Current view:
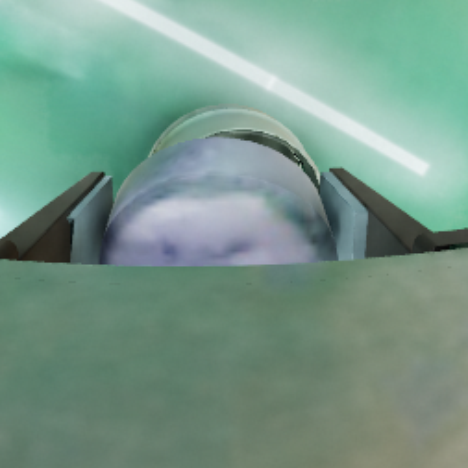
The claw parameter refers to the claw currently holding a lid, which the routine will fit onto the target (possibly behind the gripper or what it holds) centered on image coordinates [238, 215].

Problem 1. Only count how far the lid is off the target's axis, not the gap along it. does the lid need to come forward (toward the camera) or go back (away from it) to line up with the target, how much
back, 2.7 mm
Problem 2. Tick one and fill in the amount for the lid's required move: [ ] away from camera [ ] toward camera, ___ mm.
Away from camera, 2.7 mm
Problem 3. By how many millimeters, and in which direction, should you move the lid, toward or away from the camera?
2.7 mm away from the camera
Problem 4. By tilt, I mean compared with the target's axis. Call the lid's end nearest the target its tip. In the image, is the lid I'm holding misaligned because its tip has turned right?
Yes
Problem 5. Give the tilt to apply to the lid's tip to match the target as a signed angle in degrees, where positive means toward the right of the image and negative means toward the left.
-11°
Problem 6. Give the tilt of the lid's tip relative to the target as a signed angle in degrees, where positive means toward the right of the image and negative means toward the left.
+11°
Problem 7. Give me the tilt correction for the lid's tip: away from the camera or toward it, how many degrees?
Away from the camera, 11°
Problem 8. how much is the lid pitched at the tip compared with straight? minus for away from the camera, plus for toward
+11°
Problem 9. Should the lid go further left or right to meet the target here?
right
